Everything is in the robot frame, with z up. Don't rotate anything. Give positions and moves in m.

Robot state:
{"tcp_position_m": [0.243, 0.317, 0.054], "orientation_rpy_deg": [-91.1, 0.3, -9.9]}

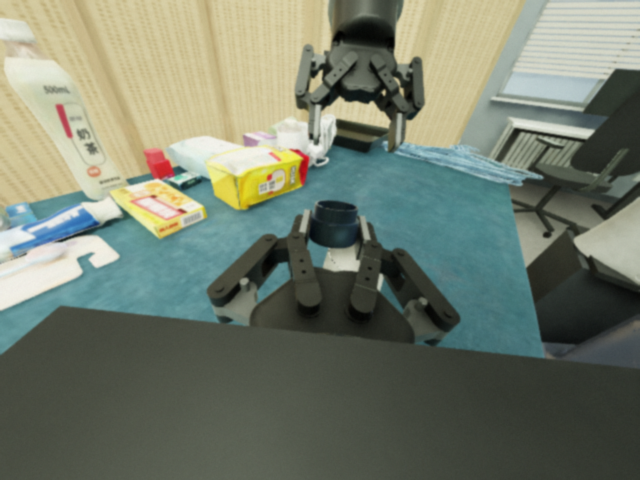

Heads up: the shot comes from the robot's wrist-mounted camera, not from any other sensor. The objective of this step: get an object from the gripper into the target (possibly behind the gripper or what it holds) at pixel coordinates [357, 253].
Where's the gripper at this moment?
[0.243, 0.317, 0.054]
